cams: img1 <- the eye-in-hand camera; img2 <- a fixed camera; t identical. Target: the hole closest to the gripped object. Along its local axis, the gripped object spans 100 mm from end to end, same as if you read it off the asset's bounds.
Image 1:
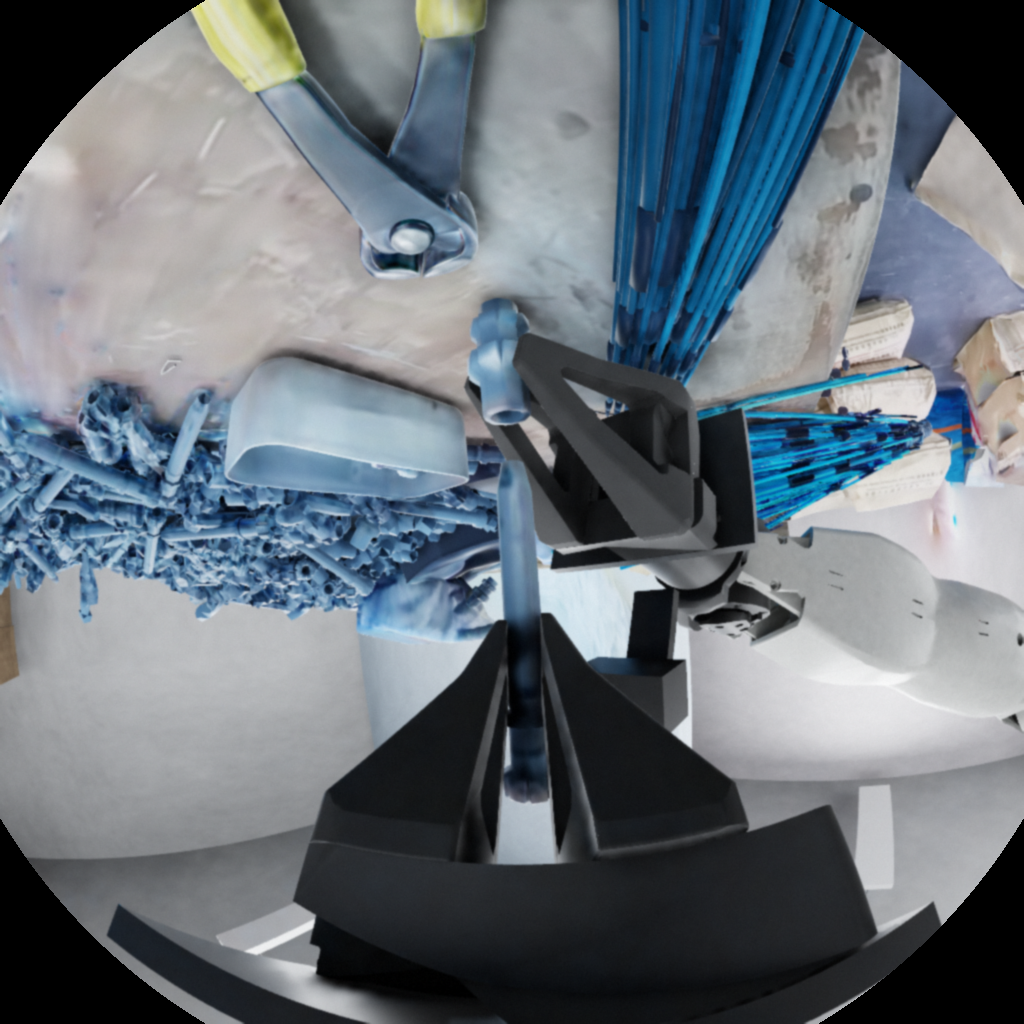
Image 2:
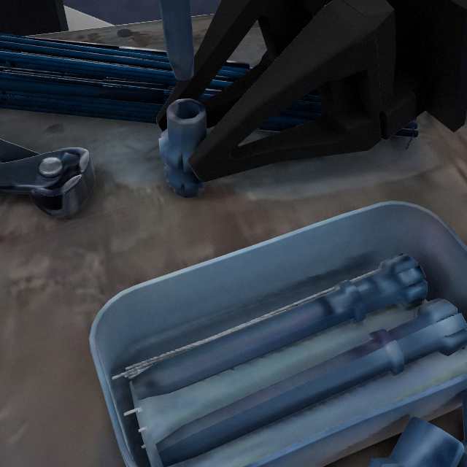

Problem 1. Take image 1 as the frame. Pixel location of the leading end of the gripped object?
(511, 463)
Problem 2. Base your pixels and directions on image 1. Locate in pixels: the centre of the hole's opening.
(507, 416)
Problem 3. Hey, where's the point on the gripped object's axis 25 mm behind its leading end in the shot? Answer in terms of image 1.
(517, 546)
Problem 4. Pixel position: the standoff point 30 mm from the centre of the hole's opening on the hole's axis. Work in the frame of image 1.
(516, 511)
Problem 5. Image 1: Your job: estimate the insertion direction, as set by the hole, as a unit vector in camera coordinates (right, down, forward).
[-0.09, -0.98, 0.15]
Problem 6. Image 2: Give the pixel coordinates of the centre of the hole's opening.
(186, 110)
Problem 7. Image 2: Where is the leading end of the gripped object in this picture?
(184, 74)
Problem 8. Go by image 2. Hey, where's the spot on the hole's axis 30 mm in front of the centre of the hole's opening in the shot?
(184, 38)
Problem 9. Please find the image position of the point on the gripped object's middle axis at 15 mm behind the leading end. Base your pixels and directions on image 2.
(179, 36)
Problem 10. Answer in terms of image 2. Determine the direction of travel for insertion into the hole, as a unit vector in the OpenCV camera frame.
[-0.05, 0.63, 0.78]
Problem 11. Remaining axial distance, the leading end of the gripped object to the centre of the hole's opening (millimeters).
16 mm
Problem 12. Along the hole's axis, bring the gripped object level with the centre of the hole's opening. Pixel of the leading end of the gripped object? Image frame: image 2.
(185, 110)
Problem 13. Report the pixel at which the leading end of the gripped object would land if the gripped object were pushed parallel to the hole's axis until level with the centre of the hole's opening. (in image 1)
(507, 416)
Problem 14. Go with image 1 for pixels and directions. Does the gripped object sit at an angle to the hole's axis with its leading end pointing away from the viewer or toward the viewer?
Away
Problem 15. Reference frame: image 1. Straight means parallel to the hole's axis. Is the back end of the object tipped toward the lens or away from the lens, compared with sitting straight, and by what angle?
Toward the lens, 4°
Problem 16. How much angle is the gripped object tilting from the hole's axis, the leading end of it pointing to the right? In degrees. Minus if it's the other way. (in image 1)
1
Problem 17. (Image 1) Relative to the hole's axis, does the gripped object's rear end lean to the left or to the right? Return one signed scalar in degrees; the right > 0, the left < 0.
-1
